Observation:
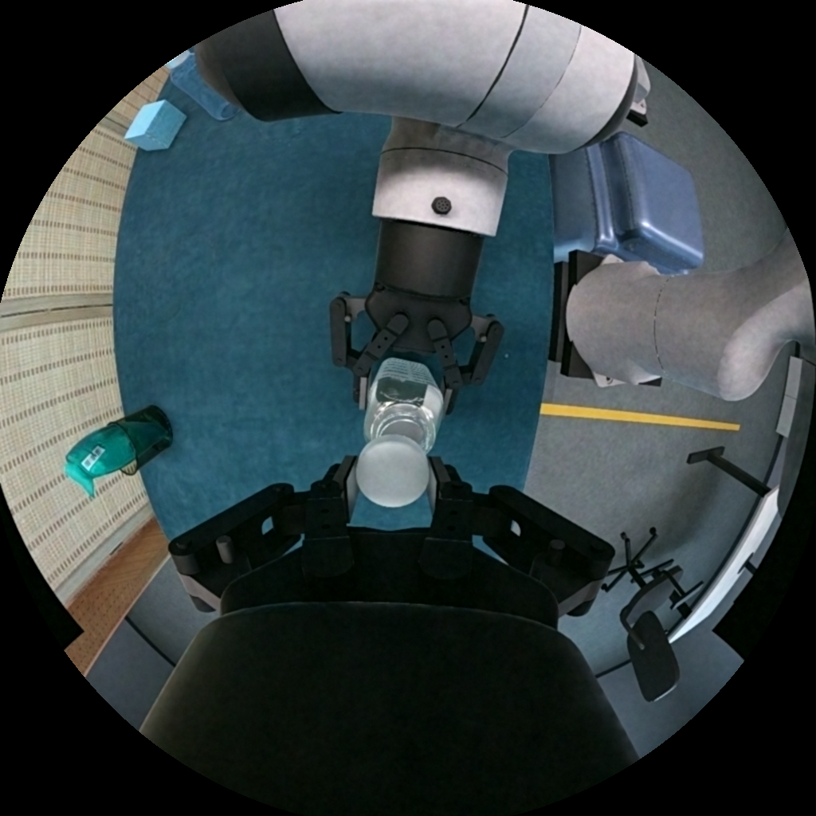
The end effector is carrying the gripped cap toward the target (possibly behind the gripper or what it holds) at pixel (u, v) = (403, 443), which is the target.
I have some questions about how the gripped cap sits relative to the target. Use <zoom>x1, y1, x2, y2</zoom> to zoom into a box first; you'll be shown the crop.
<zoom>320, 390, 450, 520</zoom>
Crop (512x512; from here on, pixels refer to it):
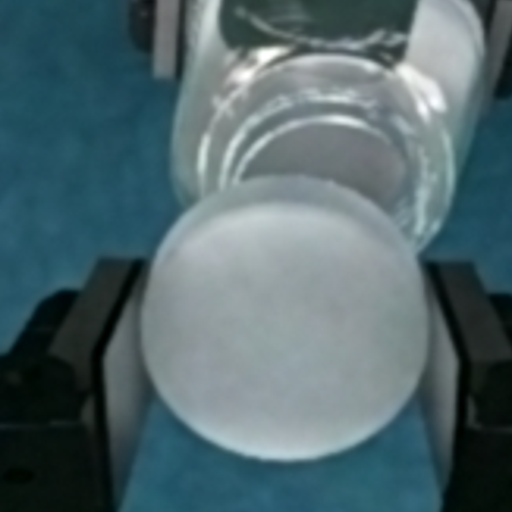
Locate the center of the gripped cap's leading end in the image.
(286, 305)
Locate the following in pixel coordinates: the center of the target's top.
(327, 209)
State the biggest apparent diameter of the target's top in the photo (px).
200
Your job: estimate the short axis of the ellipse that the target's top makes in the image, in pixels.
178
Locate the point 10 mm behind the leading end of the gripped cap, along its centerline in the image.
(284, 335)
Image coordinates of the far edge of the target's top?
(325, 296)
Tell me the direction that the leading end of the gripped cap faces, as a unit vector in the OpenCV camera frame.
[-0.03, -0.22, 0.98]
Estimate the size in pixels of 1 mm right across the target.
6.2
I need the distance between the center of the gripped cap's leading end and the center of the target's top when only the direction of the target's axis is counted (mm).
27.6
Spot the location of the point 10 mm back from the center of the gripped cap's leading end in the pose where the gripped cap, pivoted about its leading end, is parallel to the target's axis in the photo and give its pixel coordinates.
(284, 341)
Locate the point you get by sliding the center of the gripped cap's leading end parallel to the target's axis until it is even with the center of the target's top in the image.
(289, 223)
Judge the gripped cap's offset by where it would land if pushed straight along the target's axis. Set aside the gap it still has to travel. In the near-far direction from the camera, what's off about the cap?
It's too far from the camera.
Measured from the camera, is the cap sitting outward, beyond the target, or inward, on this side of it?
Outward
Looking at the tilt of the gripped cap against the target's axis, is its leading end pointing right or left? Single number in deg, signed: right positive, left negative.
0
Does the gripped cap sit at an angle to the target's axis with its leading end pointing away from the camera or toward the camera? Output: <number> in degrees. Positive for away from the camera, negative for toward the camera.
5
